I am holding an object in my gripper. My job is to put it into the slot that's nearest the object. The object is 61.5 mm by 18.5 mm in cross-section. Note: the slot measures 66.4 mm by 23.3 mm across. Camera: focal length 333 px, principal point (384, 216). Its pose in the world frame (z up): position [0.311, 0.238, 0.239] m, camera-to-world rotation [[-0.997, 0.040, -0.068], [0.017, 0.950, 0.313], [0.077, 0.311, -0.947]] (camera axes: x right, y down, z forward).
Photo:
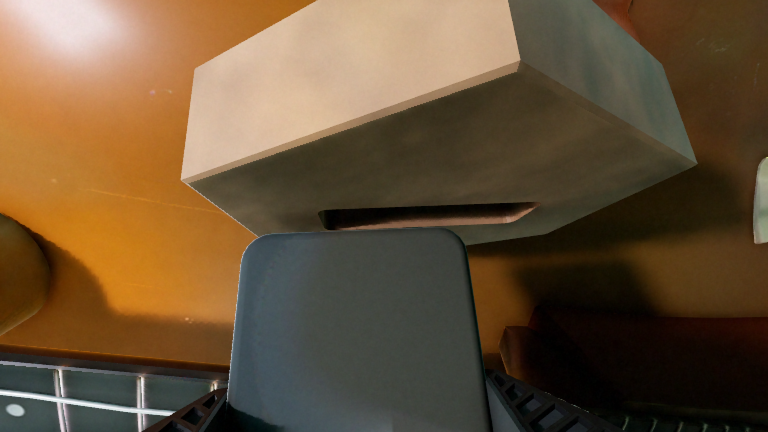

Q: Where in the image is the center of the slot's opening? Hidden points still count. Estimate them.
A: (426, 217)

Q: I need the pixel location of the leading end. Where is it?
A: (356, 237)

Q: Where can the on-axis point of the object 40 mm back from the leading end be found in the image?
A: (360, 386)

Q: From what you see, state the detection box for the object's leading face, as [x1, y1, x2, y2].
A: [253, 223, 453, 248]

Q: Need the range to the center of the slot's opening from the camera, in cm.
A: 10.7 cm

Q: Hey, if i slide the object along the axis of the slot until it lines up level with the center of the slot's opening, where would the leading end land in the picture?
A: (355, 217)

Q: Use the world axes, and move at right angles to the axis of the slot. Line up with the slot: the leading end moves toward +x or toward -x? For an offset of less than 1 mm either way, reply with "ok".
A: -x

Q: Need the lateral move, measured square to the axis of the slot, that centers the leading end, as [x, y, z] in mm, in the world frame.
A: [-22.4, 1.8, -2.6]

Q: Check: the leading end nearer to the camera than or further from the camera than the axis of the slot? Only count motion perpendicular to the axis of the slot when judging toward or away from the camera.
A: nearer

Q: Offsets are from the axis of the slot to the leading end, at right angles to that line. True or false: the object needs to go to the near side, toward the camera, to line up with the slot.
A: False

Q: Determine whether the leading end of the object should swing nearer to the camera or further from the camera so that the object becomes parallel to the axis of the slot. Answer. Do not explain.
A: nearer

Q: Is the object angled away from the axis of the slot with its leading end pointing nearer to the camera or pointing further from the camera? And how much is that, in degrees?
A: further, 4 degrees

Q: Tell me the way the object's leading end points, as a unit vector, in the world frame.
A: [-0.01, -0.78, -0.63]

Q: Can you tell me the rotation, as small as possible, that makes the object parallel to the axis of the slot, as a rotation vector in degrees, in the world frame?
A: [-4, 0, 0]
